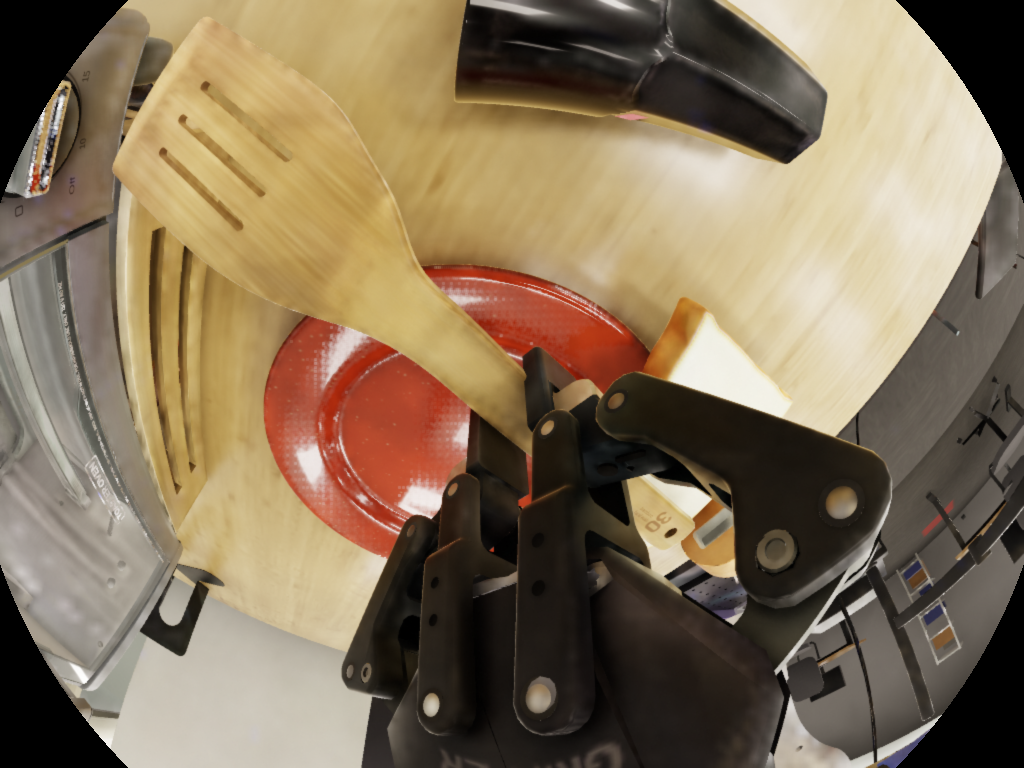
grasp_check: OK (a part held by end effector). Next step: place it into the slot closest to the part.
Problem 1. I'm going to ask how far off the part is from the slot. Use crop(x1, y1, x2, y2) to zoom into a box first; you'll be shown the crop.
crop(610, 480, 780, 650)
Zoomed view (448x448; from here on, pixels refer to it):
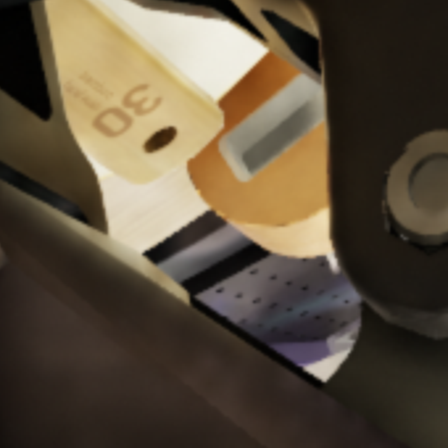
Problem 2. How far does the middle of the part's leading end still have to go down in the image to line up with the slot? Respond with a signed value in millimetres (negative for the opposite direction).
-12.5
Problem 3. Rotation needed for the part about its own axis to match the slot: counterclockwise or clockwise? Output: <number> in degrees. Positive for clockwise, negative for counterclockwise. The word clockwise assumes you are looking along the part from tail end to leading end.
0
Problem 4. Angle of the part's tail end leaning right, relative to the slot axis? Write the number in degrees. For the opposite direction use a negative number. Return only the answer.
0
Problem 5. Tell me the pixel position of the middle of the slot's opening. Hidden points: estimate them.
(280, 122)
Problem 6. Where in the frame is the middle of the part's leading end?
(182, 148)
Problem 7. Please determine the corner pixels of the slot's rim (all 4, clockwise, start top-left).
(222, 140), (312, 66), (340, 102), (246, 178)
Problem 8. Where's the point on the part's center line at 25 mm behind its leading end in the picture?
(135, 109)
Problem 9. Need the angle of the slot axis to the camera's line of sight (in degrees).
28
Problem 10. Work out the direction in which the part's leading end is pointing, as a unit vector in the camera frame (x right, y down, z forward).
[0.68, 0.59, 0.44]
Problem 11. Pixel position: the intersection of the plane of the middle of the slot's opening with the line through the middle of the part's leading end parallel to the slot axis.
(238, 195)
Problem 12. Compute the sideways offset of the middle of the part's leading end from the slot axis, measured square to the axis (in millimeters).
20.4
